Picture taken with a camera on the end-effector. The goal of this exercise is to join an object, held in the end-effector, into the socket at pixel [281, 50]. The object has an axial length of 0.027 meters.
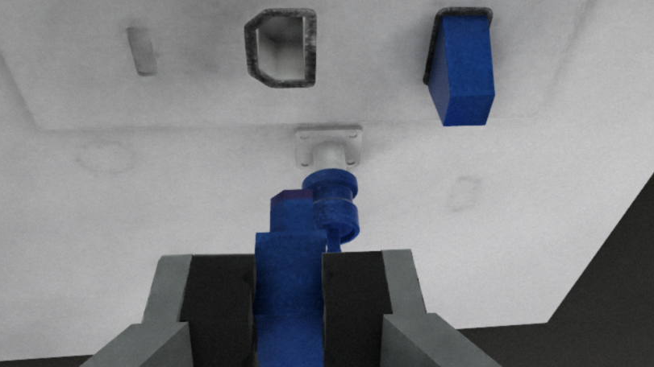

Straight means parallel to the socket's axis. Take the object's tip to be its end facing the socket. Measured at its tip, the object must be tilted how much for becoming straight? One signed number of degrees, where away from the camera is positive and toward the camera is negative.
-7°
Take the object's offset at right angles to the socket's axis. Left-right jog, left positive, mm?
1.3 mm
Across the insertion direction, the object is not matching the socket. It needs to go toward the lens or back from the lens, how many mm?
Toward the lens, 15.5 mm.
